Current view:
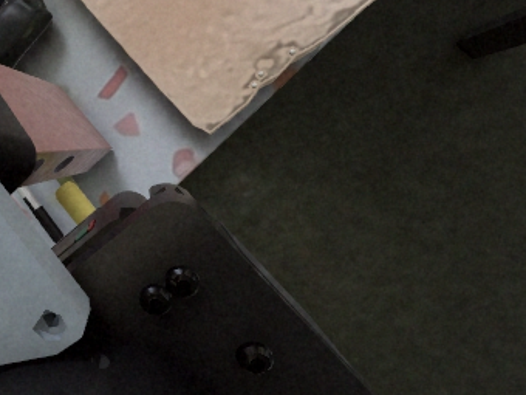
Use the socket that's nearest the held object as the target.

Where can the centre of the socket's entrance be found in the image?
[63, 164]

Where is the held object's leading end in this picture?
[62, 187]

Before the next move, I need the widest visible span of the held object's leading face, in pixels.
21 px

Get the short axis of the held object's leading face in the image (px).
4 px

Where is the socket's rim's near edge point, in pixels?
[62, 161]

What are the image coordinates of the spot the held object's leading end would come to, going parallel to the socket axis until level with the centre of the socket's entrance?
[51, 172]

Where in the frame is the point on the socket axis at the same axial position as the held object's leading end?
[74, 178]

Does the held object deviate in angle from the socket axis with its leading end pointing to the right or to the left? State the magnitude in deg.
left, 1 degree

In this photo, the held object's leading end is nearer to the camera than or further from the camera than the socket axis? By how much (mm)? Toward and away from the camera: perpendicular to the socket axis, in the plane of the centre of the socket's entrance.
Hard to tell from this view: probably between 11 mm nearer and 5 mm further. A closer look or another angle would help.
